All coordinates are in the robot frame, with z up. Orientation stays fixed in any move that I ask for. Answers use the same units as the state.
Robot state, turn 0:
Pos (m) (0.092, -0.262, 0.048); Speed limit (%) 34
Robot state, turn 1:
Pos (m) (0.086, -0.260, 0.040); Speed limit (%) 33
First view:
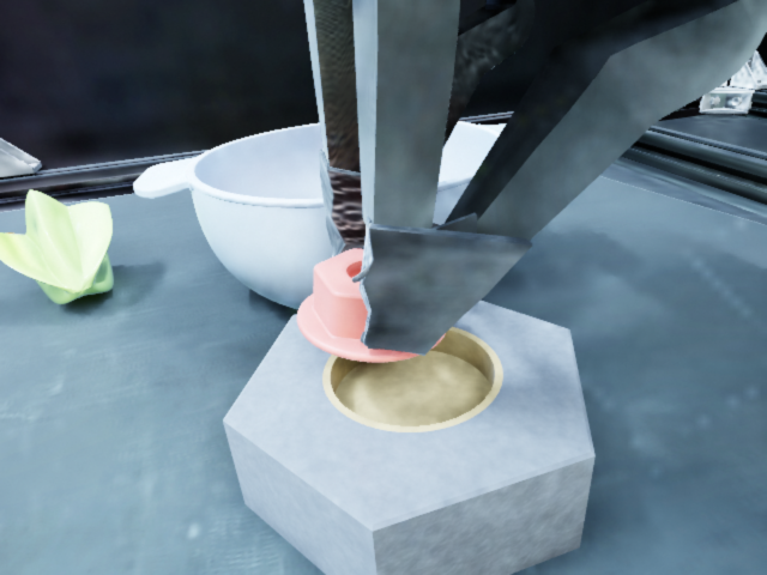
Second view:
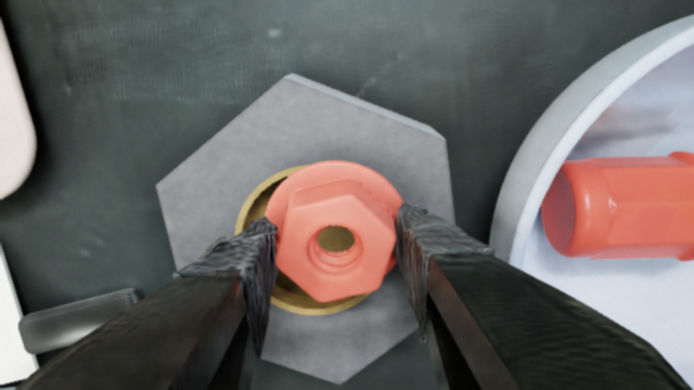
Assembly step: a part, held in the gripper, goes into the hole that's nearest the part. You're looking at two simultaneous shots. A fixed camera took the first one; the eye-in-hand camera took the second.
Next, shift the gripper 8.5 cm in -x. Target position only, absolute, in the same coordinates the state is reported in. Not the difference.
(0.001, -0.260, 0.040)
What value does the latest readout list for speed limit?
33%
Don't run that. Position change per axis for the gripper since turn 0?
(-0.006, 0.002, -0.008)
